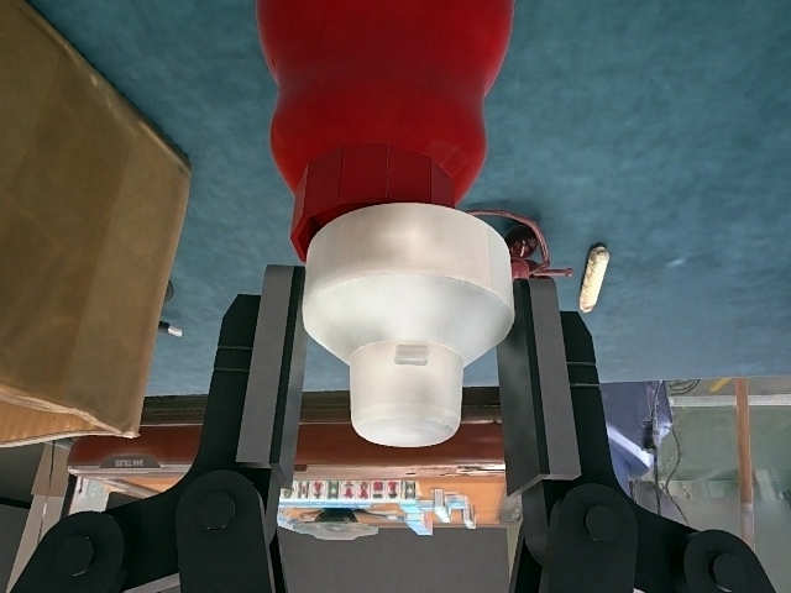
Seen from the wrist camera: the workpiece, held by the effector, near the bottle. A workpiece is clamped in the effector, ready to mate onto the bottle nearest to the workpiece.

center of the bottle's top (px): (373,246)
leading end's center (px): (408,262)
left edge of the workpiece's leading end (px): (307,259)
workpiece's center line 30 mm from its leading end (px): (405,402)
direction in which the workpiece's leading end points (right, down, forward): [0.02, -0.88, 0.47]
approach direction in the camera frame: [0.02, -0.89, 0.46]
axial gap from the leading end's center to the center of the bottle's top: 5 mm
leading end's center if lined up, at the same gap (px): (373,267)
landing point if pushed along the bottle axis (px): (408,241)
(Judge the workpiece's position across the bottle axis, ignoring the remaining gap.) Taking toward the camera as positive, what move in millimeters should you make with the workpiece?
-3 mm
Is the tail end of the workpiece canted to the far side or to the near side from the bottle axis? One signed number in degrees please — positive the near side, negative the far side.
1
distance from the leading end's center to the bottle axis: 8 mm
